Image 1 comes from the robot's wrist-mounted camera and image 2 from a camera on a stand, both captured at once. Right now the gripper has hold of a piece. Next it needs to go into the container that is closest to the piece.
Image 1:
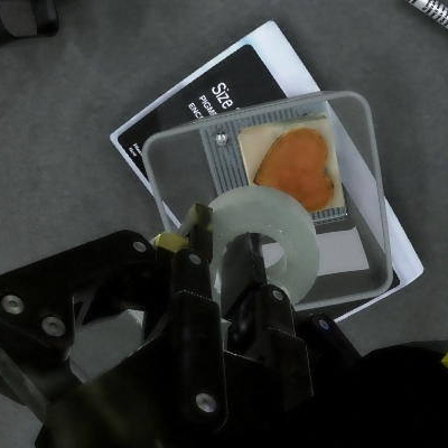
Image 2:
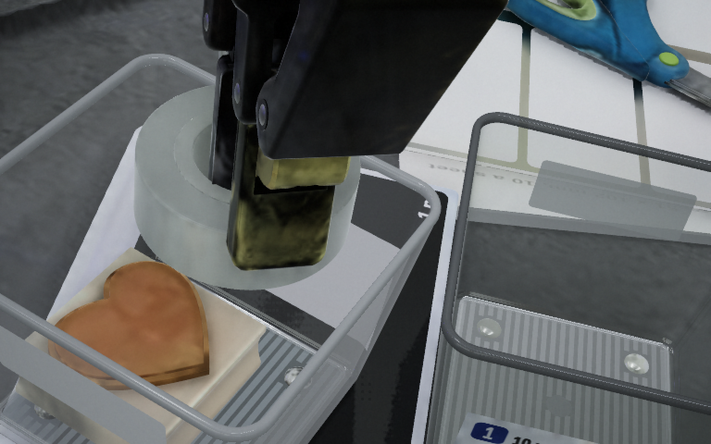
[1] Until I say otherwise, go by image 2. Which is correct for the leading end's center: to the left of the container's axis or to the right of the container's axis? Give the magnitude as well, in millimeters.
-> 12.2 mm right
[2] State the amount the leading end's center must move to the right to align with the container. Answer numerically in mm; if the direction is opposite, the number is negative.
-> -12.2
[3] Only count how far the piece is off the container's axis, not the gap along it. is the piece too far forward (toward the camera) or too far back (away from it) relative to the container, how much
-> too far back, 1.2 mm
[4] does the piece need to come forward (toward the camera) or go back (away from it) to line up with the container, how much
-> forward, 1.2 mm
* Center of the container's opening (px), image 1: (274, 221)
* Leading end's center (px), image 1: (255, 242)
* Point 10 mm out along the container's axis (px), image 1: (274, 230)
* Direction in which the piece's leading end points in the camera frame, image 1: [0.10, -0.37, 0.92]
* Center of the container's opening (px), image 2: (193, 215)
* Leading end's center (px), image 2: (243, 209)
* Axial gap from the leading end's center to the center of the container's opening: 2.7 mm
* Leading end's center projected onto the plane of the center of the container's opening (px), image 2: (242, 217)
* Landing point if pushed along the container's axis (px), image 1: (256, 239)
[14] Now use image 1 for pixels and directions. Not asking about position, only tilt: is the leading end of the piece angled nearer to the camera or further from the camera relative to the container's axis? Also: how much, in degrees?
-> 1° further
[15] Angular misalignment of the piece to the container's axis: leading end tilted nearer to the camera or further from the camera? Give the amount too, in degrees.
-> 1° further
